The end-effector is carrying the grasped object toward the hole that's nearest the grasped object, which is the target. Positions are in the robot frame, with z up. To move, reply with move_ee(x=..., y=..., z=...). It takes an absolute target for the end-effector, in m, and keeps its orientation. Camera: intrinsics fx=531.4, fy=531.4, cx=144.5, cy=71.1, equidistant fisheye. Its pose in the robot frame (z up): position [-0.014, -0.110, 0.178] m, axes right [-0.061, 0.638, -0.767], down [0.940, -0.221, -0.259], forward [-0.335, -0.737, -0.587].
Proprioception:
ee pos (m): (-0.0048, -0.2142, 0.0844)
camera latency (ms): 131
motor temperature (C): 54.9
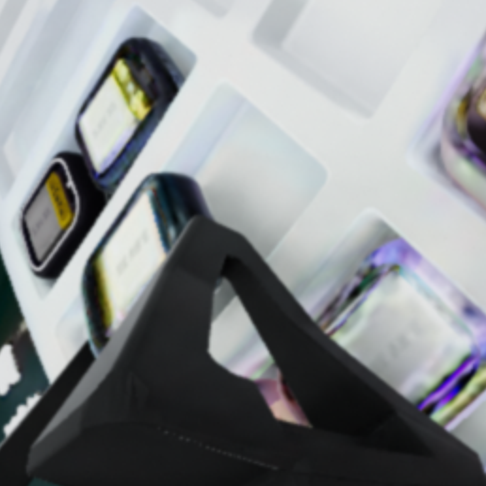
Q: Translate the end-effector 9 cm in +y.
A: move_ee(x=-0.0048, y=-0.1242, z=0.0844)
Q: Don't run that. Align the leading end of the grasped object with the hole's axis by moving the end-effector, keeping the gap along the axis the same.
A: move_ee(x=-0.0039, y=-0.2232, z=0.0844)
